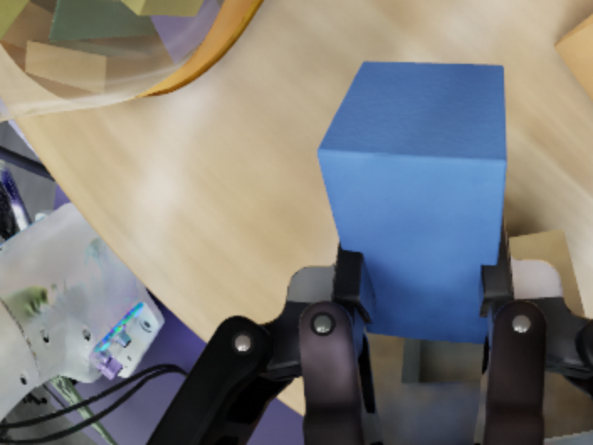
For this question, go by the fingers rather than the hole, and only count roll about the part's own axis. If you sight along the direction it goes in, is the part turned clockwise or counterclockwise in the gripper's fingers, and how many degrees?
Clockwise, 7 degrees
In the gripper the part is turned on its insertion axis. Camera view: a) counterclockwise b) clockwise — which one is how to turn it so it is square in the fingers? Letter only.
a
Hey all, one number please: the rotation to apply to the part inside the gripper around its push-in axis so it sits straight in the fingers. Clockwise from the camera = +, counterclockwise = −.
-7°
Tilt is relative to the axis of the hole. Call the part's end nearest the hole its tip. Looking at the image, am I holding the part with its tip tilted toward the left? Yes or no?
Yes
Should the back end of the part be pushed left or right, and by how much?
Left, 9°
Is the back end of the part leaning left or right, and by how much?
Right, 9°
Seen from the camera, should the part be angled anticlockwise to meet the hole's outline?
Yes
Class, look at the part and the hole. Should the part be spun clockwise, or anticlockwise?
anticlockwise
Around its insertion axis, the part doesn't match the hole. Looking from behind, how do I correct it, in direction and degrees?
Counter-clockwise by 6°
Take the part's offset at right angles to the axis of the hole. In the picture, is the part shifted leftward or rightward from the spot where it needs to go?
It's shifted leftward.
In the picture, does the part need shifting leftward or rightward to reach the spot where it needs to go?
It needs shifting rightward.
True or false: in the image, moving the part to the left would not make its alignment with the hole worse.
False
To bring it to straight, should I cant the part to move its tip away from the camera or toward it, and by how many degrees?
Tip toward the camera, 6°
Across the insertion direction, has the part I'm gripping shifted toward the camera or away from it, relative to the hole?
It has shifted away from the camera.
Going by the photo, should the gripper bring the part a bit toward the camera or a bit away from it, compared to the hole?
A bit toward the camera, 6 mm.
